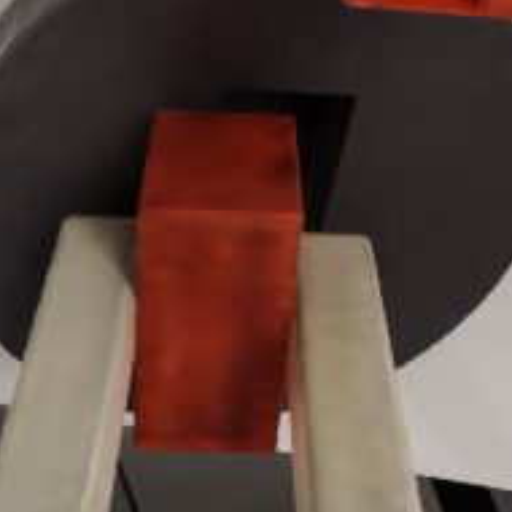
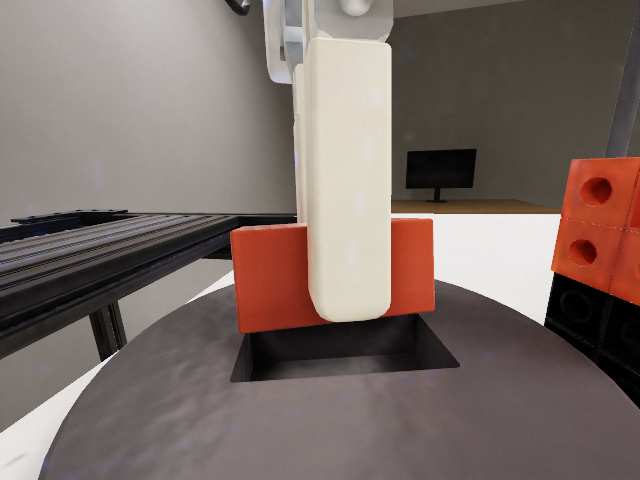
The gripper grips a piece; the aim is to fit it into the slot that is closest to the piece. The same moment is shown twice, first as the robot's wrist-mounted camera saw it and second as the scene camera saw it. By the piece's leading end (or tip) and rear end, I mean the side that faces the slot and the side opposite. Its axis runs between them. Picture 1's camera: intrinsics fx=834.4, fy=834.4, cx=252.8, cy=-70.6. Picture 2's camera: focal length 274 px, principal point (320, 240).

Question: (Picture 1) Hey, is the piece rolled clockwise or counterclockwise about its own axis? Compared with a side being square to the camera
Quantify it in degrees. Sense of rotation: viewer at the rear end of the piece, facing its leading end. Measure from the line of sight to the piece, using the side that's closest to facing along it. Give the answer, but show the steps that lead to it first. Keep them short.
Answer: Across its leading end, its midline runs from (151, 225) to (282, 231)
Square to the camera, that would run from (151, 226) to (282, 230)
So it's rolled about 1° clockwise
Final answer: Clockwise, 1°
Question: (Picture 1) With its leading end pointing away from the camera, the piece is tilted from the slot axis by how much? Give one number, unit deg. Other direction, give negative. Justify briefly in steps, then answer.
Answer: If it were straight, the piece would be seen about 43° from end-on
It's seen about 42° from end-on
Its rear end leans 43 - 42 = 1° toward the camera, so its leading end points away from the camera
Final answer: 1
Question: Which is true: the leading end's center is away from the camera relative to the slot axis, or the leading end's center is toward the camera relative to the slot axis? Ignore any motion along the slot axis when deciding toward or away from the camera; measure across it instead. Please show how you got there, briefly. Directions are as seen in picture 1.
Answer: Picture 1: leading end at (217, 228), slot at (264, 207)
Picture 2: leading end at (332, 307), slot at (340, 340)
Let g be the gap along the axis, d the offset away from picture 1's camera, and s the offset to the right in picture 1
s ≈ -11.1 mm
In picture 1 it looks 1.4 mm out along the axis: 0.68 g + 0.73 d + 0.03 s = 1.4
In picture 2 it looks 11.0 mm out along the axis: 0.82 g - 0.25 d - 0.51 s = 11.0
Solving: g = 5.6 mm, d = -2.9 mm
Final answer: Toward
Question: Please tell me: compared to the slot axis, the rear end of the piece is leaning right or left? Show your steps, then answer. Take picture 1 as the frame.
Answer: Leading end at (217, 228)
20 mm back along its center line: (213, 302)
If it were straight, that would be at (229, 302)
The difference has a component of 15.7 px left
At about 5.24 px/mm, that's 15.7 / 5.24 = 3.0 mm
Its rear end leans asin(3.0 / 20) = 9° that way, so its leading end points right
Final answer: Left
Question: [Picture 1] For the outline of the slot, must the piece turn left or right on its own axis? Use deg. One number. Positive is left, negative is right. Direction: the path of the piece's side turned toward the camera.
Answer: -6
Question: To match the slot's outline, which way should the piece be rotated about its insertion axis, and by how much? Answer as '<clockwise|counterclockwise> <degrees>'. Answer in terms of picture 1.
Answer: clockwise 6
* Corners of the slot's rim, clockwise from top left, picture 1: (222, 87), (356, 95), (300, 310), (179, 310)
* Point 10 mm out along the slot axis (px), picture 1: (272, 240)
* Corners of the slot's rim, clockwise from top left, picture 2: (249, 321), (417, 311), (462, 367), (227, 383)
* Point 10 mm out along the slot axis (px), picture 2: (339, 311)
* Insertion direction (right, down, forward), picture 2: [0.03, 0.97, 0.25]
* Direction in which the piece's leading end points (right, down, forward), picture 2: [0.05, 0.99, 0.10]
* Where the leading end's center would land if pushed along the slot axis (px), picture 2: (332, 321)
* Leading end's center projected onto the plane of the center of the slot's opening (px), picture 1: (213, 210)
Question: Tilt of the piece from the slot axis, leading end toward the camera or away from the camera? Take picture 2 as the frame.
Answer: Toward
